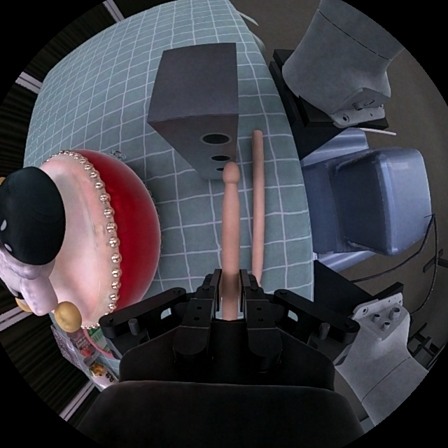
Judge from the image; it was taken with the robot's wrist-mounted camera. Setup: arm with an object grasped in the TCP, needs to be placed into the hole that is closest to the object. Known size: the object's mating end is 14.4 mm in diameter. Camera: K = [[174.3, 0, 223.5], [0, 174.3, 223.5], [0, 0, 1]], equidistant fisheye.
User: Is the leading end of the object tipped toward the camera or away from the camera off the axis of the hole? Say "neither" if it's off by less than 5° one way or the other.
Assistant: neither
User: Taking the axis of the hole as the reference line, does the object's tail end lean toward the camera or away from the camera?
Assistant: away
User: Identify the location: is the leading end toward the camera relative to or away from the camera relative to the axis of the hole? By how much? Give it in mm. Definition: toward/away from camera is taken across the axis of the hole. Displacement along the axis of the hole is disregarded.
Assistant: Unclear from this view: probably between 5.0 mm toward and 8.0 mm away. I'd look again from closer, or from another side.
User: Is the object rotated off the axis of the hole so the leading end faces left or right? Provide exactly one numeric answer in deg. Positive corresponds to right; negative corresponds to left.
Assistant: 0
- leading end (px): (231, 161)
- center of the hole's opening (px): (220, 158)
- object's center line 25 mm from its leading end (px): (231, 191)
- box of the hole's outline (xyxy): [211, 155, 230, 160]
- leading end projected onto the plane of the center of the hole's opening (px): (231, 159)
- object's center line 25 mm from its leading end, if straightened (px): (231, 191)
